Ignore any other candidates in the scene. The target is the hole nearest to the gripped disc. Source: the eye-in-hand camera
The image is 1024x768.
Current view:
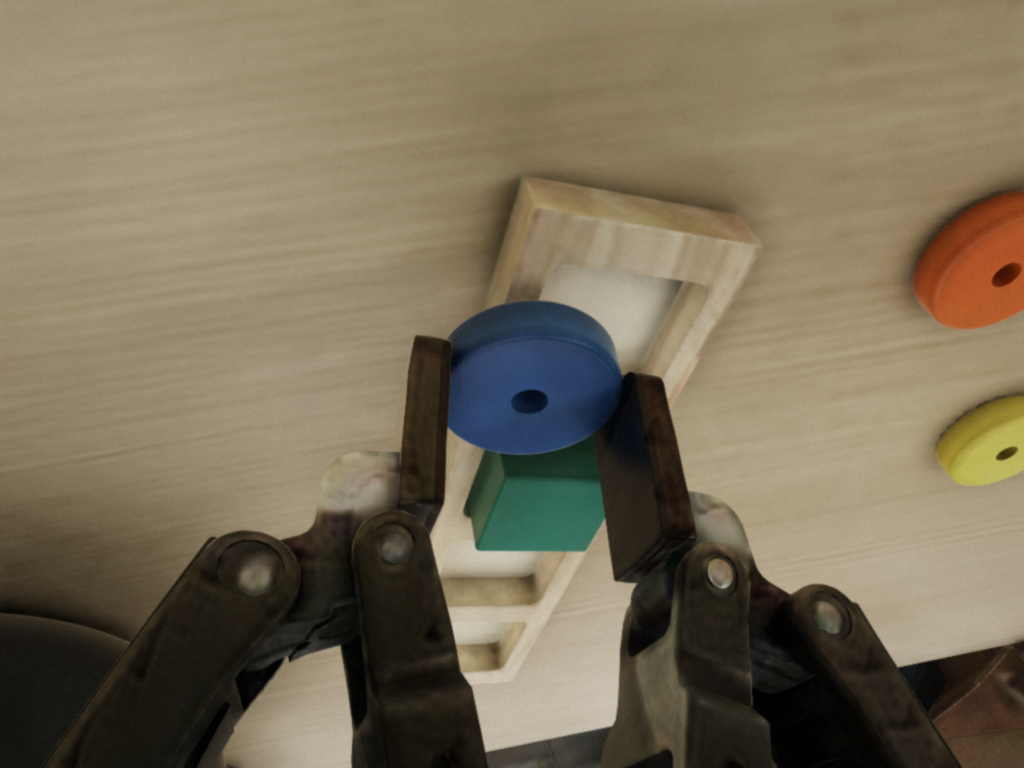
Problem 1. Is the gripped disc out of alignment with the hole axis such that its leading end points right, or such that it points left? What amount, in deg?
7.1° right

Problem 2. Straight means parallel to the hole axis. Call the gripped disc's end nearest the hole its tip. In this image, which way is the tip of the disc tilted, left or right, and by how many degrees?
Right, 7.1 degrees

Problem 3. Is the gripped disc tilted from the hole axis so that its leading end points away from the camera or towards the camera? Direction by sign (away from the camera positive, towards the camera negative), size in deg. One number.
-1.9

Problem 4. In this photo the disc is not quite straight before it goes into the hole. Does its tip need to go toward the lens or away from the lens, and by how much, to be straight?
Away from the lens, 1.9°

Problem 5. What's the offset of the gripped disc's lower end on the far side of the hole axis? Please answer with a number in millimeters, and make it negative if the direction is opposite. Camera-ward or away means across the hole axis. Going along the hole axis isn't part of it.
-14.8

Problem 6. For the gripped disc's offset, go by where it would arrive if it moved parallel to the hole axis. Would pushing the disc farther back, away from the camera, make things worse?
No
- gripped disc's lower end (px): [525, 365]
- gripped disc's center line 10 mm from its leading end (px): [529, 401]
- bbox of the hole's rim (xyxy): [504, 262, 715, 406]
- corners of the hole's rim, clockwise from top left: [552, 262], [715, 285], [647, 406], [504, 394]
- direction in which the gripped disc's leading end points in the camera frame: [-0.06, -0.74, 0.67]
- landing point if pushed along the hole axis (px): [514, 323]
